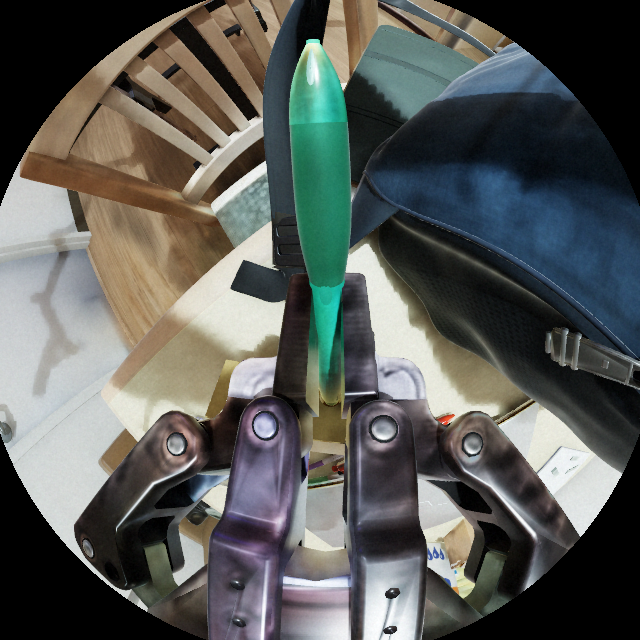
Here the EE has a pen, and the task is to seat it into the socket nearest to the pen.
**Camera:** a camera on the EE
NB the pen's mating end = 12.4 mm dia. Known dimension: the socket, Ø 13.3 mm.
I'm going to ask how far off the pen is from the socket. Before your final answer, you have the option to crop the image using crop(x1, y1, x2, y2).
crop(270, 360, 370, 460)
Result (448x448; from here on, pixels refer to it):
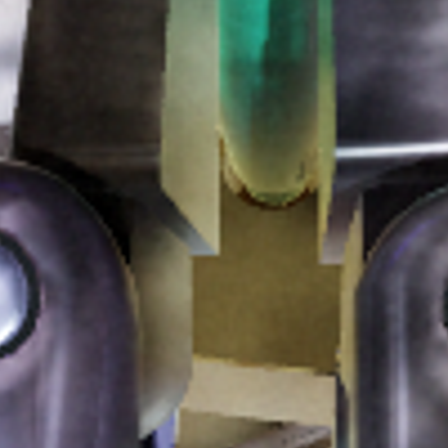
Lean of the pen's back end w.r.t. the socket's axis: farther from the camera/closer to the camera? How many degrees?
0.1° farther
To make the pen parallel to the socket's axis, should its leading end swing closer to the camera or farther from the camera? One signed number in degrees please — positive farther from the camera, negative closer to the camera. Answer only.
0.1
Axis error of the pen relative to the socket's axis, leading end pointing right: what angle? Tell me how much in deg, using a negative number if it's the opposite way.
0.3
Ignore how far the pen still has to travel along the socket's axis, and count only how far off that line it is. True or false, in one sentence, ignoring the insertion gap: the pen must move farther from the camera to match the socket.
True, it must move farther from the camera.
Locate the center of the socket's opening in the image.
(273, 162)
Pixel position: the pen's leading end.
(275, 178)
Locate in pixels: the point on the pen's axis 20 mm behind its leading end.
(273, 112)
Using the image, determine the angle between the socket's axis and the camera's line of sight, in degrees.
22.2
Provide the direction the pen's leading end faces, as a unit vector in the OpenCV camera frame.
[0.05, 0.66, 0.75]
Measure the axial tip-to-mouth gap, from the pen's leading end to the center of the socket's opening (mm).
3.7
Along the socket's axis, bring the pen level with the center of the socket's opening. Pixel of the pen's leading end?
(275, 188)
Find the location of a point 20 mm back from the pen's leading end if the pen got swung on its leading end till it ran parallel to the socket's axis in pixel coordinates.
(274, 112)
